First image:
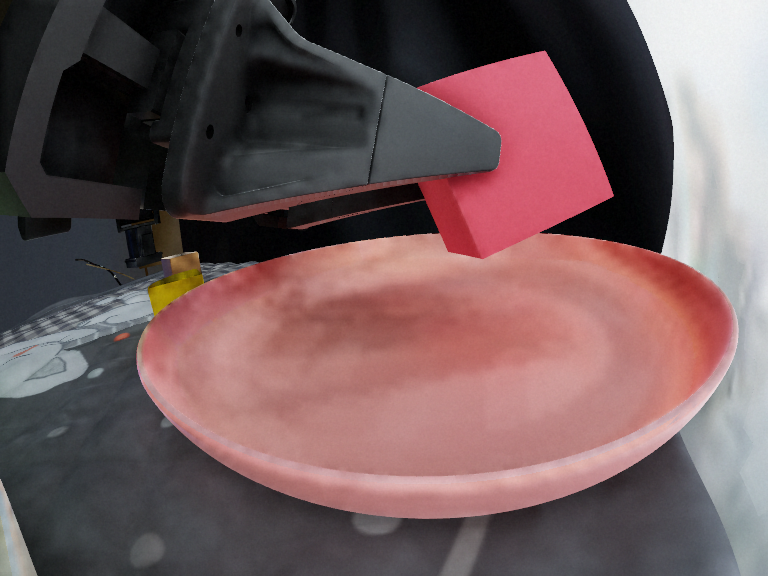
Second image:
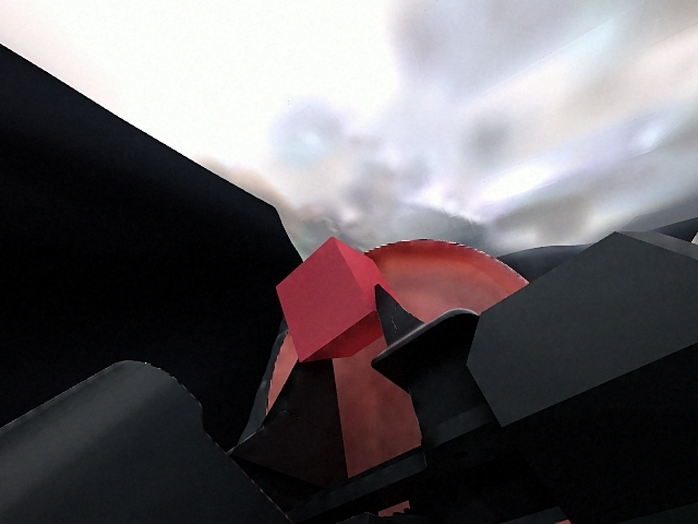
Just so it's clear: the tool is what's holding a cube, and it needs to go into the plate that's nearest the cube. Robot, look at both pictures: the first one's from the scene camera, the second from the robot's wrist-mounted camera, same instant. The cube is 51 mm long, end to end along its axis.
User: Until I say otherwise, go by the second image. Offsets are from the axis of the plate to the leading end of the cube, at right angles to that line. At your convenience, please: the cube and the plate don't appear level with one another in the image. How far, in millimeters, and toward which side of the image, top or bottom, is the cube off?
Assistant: Toward the top, 22 mm
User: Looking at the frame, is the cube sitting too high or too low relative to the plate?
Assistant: Too high
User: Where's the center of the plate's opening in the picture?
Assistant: (376, 358)
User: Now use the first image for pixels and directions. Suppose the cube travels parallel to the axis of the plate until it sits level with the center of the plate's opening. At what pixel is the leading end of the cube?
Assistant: (523, 262)
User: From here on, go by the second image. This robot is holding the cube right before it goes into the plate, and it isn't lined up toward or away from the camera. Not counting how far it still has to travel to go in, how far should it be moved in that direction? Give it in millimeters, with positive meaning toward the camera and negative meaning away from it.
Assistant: +24 mm
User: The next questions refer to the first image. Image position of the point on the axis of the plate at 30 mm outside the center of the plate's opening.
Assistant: (427, 182)
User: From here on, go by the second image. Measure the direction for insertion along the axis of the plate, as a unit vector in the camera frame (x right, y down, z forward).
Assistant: [0.55, 0.56, 0.62]
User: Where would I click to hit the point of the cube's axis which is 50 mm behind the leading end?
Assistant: (317, 297)
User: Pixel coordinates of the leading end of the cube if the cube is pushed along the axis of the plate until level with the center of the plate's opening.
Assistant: (371, 313)
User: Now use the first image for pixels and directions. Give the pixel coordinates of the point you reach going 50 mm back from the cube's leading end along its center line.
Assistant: (462, 99)
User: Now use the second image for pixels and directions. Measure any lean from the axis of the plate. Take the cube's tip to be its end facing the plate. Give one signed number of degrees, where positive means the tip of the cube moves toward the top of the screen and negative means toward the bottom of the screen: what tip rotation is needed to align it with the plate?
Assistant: -15
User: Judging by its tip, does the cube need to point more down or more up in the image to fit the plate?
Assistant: down
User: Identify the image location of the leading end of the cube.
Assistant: (362, 306)
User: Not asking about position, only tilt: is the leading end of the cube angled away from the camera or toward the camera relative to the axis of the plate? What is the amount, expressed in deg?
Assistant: away, 14°
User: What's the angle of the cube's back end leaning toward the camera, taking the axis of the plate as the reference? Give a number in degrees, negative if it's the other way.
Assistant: 14
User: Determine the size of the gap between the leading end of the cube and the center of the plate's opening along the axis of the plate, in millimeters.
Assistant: 13 mm
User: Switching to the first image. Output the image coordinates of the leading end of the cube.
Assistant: (522, 227)
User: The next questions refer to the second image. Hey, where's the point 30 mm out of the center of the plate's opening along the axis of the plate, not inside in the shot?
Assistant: (351, 342)
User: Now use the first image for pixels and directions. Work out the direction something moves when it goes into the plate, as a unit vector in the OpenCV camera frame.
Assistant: [0.10, 0.96, 0.26]
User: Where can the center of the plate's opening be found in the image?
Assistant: (433, 266)
